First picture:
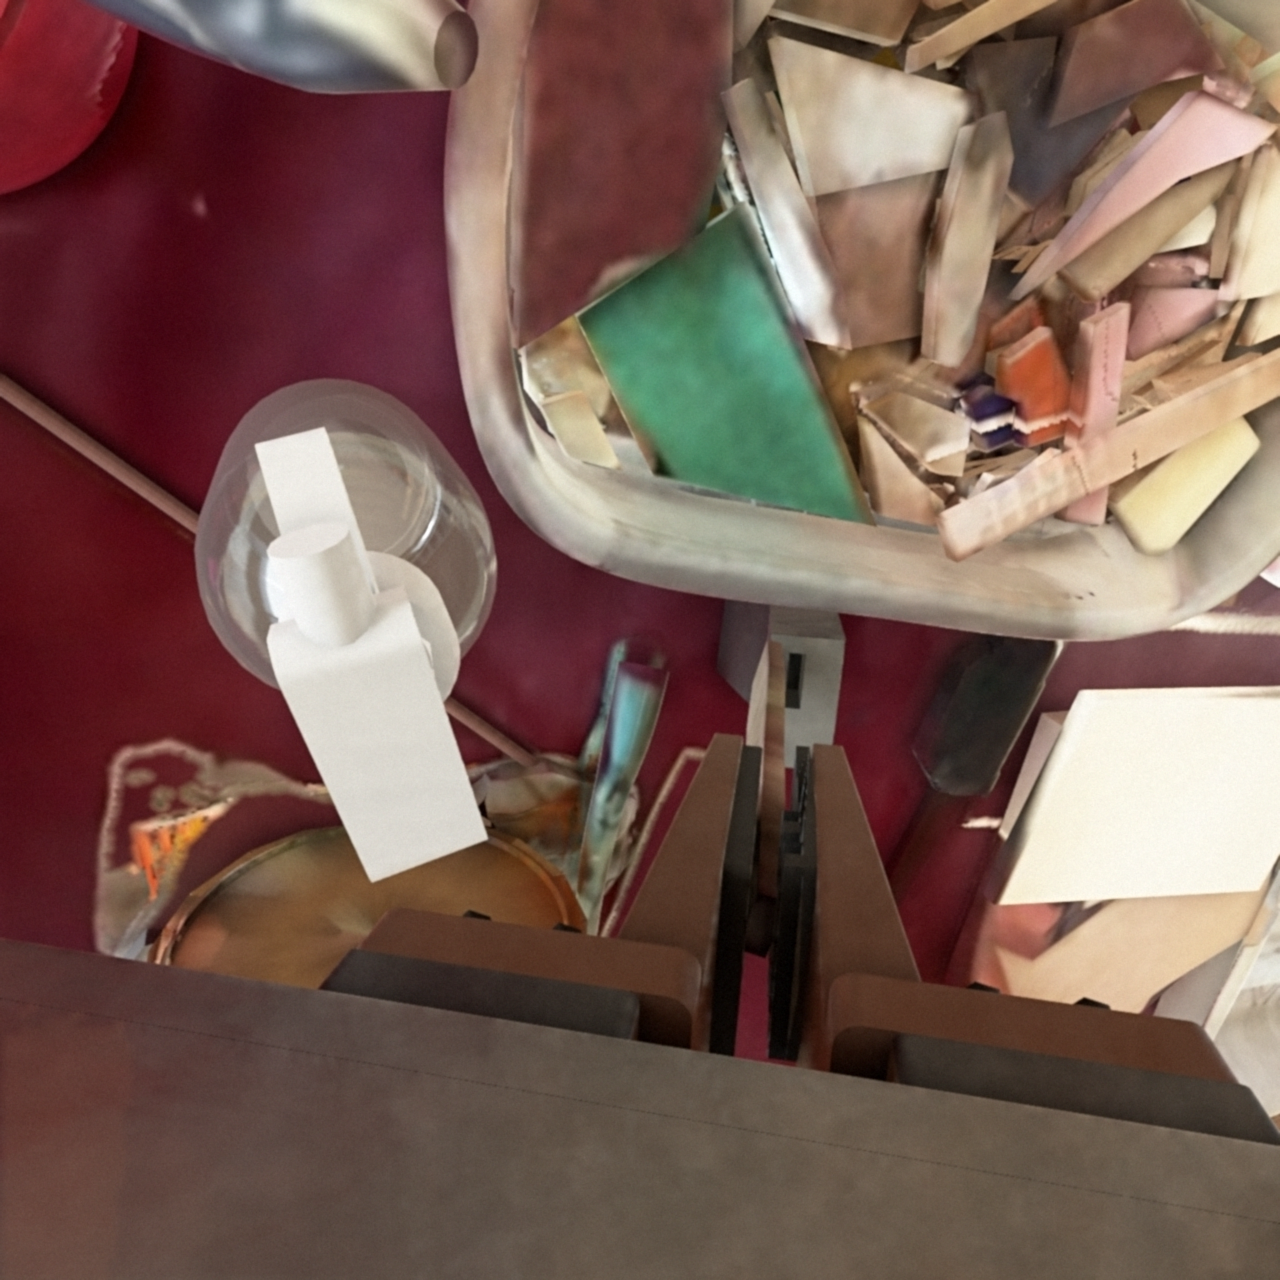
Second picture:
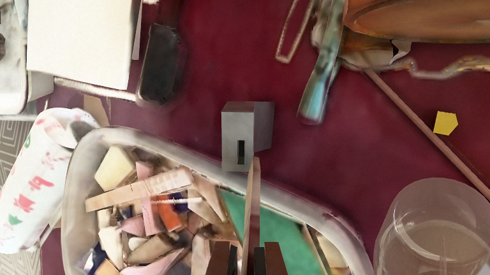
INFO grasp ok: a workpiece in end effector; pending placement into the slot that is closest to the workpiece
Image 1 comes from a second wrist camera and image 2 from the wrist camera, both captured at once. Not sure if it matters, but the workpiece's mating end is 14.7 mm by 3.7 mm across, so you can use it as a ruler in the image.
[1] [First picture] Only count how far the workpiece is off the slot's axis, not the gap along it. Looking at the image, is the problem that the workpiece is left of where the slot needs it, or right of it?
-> It's left of it.
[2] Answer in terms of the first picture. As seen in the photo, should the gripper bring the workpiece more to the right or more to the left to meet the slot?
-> It should bring it more to the right.
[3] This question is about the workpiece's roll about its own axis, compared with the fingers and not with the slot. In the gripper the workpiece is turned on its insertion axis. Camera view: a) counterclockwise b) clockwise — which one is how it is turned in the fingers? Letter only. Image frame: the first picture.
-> b
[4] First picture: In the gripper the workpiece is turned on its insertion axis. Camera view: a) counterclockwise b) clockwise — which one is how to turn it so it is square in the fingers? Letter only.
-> a
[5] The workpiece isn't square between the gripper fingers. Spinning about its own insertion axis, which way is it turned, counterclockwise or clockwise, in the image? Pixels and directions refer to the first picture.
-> clockwise
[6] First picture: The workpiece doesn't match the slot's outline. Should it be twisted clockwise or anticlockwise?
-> anticlockwise
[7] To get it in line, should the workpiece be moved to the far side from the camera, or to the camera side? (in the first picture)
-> To the far side from the camera, 7 mm.
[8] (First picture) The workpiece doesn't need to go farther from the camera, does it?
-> Yes, it does.
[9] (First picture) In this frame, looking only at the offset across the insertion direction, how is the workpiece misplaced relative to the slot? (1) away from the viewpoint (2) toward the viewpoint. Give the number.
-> 2
